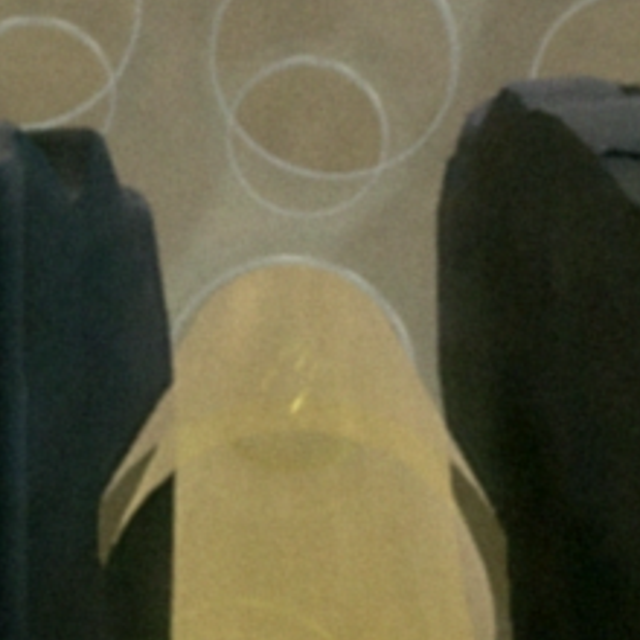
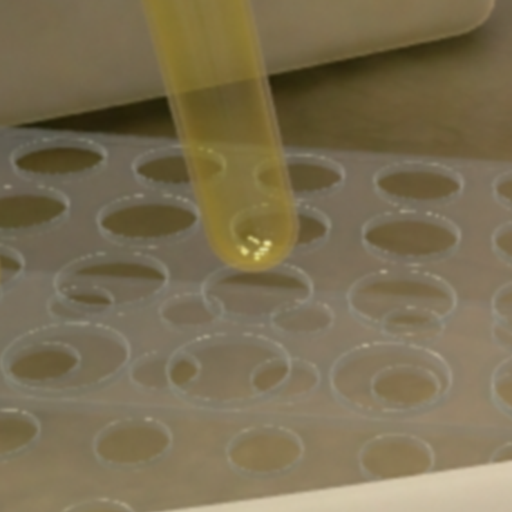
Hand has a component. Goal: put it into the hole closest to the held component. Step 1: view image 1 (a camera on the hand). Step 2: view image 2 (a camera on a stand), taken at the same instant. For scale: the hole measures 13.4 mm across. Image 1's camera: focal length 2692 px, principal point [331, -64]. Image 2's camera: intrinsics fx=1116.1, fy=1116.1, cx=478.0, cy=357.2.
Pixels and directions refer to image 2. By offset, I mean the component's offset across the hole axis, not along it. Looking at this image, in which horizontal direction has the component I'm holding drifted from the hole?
To the right.
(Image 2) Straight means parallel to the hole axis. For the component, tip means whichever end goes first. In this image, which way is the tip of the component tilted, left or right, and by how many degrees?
Right, 10 degrees
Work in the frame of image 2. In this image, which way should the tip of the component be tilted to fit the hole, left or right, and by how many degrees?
Left, 10 degrees
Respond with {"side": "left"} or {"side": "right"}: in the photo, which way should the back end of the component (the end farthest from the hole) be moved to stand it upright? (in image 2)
{"side": "right"}
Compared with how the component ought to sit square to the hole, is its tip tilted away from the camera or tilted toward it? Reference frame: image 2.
Toward it
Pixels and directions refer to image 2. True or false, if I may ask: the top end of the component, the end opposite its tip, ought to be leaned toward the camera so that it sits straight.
True
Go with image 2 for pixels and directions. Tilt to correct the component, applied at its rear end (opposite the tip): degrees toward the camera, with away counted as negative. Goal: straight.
4°
